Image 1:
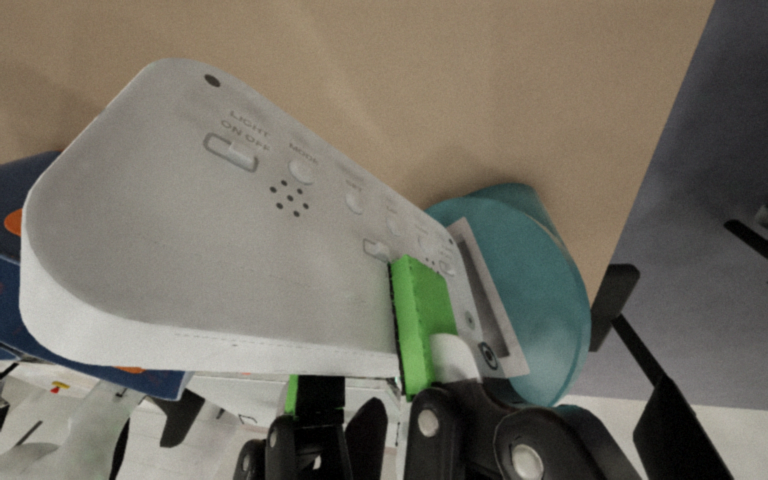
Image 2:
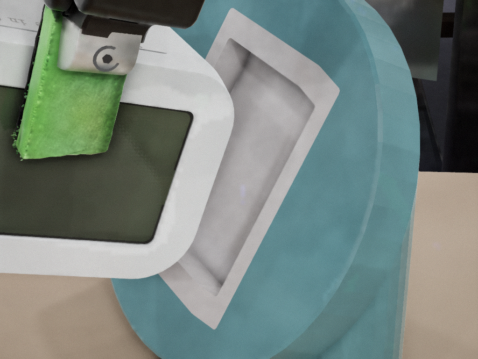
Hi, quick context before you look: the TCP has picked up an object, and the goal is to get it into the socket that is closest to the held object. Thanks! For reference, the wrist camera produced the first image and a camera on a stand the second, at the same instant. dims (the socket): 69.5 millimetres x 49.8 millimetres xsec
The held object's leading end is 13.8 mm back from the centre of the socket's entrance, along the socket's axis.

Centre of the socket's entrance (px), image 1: (447, 302)
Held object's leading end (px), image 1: (435, 303)
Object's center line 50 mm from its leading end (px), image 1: (370, 280)
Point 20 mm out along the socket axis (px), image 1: (425, 302)
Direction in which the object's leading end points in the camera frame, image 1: [0.69, 0.36, 0.63]
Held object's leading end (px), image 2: (187, 150)
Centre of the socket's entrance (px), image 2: (222, 164)
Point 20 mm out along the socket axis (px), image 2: (172, 152)
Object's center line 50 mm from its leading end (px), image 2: (31, 131)
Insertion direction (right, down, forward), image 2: [0.74, 0.18, 0.65]
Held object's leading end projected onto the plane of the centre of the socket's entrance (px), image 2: (221, 158)
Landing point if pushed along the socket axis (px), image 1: (450, 304)

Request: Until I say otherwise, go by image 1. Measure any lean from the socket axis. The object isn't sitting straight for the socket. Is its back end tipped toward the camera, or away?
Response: Toward

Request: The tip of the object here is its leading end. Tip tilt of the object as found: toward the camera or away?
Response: As found, the tip is tilted 4° away from the camera.

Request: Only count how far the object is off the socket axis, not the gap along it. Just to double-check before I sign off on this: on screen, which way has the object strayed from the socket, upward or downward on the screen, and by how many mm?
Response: Downward, 0.8 mm

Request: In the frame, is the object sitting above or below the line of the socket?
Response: Below

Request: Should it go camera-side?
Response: No.

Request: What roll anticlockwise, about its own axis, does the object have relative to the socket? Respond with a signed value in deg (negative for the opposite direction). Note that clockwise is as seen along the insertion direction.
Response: -1

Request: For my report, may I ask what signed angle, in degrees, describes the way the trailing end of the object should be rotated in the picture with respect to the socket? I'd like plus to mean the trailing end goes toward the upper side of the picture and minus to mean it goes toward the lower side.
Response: -11°

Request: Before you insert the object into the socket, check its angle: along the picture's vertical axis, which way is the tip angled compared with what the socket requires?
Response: Down

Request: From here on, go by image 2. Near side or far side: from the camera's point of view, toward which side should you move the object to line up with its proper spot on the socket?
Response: Near side
